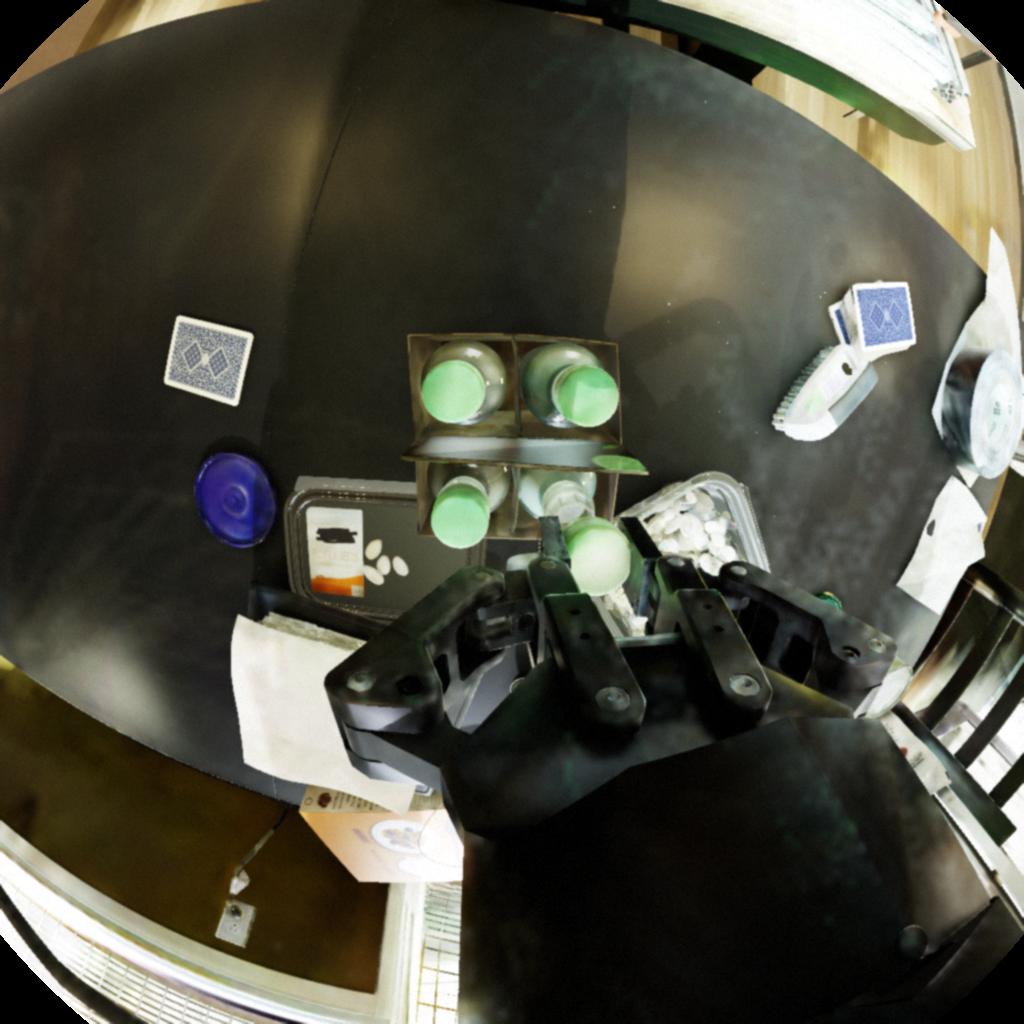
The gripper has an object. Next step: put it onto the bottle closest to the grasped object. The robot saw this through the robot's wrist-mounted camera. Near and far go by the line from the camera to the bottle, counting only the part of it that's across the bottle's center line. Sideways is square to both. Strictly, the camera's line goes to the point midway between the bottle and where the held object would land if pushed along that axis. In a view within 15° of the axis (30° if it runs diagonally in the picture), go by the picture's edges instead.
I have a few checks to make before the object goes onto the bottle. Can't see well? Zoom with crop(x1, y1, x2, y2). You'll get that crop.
crop(520, 460, 670, 610)
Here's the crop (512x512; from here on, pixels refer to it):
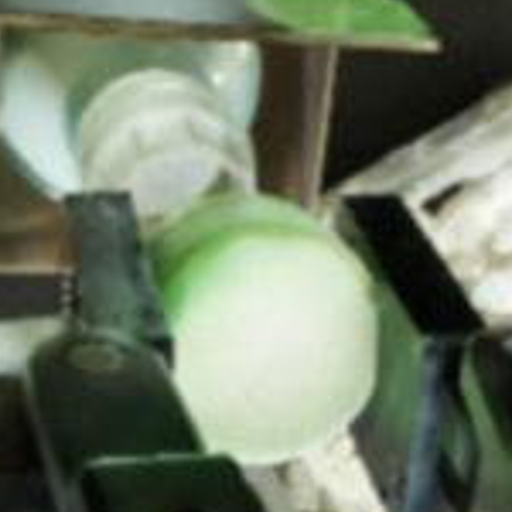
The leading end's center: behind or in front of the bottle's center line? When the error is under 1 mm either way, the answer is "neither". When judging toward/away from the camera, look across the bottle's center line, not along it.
In front
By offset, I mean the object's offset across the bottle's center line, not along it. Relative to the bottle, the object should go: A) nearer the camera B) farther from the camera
B
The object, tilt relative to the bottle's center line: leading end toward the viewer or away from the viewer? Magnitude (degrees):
10° away
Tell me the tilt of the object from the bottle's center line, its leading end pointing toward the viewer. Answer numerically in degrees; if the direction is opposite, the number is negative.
-10
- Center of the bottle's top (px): (186, 218)
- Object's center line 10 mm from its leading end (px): (251, 328)
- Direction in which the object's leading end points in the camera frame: [-0.02, -0.15, 0.99]
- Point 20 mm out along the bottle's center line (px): (214, 278)
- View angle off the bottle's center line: 23°
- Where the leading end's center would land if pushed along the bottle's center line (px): (183, 196)
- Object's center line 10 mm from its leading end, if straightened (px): (252, 344)
